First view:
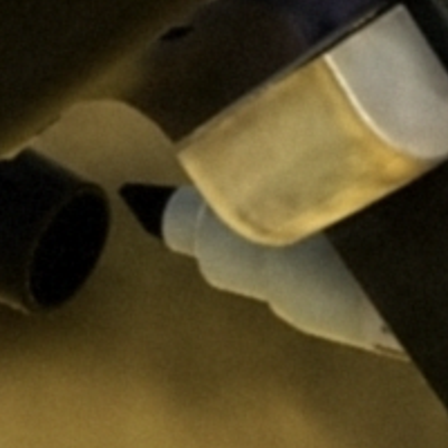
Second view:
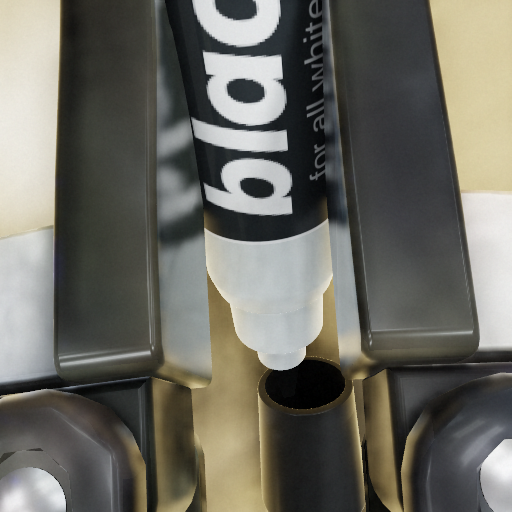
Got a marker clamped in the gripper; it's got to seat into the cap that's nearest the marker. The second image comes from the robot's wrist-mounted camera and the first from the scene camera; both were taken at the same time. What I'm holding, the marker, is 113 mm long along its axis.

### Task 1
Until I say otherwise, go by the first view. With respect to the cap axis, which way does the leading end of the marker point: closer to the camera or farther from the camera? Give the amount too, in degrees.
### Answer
8° farther
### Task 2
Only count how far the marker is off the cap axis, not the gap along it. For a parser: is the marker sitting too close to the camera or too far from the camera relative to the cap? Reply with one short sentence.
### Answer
It is too close to the camera.
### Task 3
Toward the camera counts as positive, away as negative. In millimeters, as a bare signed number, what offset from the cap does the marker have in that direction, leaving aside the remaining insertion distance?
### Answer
2.8
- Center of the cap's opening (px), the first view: [69, 250]
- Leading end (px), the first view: [124, 198]
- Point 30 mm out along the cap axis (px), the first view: [313, 364]
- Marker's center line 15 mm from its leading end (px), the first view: [248, 226]
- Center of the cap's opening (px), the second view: [304, 382]
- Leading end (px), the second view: [286, 389]
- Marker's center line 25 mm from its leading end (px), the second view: [272, 253]
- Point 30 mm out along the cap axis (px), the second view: [291, 208]
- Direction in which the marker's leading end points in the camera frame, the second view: [0.10, 0.80, 0.59]
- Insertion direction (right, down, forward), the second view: [0.10, 0.91, 0.40]
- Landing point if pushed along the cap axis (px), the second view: [289, 413]
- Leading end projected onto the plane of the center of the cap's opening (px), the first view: [88, 181]
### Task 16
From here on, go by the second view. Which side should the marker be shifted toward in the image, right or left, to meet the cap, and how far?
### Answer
Right, 2.9 mm
